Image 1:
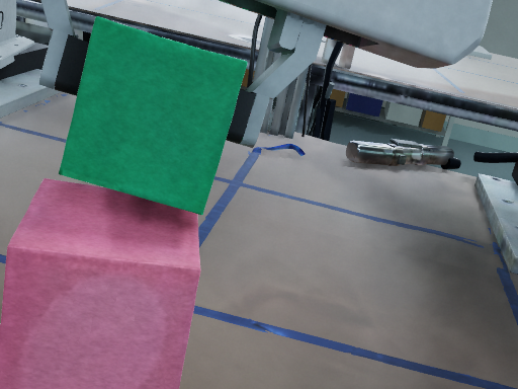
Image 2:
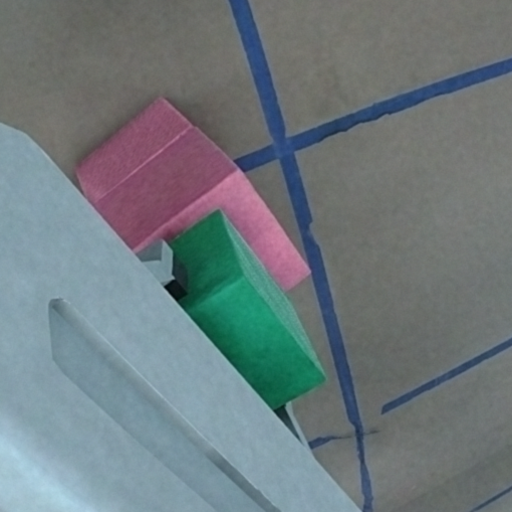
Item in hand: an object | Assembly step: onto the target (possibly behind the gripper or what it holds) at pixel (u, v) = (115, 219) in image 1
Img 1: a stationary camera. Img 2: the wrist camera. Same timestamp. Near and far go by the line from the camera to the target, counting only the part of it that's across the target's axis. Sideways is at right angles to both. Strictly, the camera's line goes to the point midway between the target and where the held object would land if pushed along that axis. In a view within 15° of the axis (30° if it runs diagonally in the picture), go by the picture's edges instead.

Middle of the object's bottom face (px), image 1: (133, 177)
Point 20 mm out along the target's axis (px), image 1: (123, 163)
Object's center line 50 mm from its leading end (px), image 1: (176, 37)
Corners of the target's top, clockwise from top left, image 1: (42, 176), (198, 199), (202, 270), (6, 243)
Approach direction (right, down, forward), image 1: [-0.20, 0.92, 0.33]
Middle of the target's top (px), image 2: (217, 270)
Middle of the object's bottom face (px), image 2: (198, 295)
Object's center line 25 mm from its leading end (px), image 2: (204, 331)
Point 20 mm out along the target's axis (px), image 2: (233, 296)
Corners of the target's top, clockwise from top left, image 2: (108, 268), (241, 167), (313, 273), (196, 360)
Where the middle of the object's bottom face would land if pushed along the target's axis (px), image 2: (190, 279)
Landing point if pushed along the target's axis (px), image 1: (128, 209)

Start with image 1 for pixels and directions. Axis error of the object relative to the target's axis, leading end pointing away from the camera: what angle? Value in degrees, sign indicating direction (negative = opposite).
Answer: -7

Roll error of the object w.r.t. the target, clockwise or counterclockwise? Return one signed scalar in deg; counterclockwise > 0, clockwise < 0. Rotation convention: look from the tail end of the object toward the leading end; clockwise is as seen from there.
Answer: 1

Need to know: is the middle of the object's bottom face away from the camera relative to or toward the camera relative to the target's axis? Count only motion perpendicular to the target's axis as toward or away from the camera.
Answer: Away

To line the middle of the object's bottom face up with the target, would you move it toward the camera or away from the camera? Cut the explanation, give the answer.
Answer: Toward

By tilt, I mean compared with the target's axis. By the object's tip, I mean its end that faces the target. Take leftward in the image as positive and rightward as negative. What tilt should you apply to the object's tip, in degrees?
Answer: -8°

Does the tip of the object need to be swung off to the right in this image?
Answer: Yes.

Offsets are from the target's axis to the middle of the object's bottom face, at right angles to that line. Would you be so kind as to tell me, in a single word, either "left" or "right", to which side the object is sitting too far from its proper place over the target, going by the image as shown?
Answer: right

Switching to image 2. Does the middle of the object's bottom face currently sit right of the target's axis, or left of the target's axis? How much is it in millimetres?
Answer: Left, 10.7 mm

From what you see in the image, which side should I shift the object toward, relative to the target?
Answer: The right
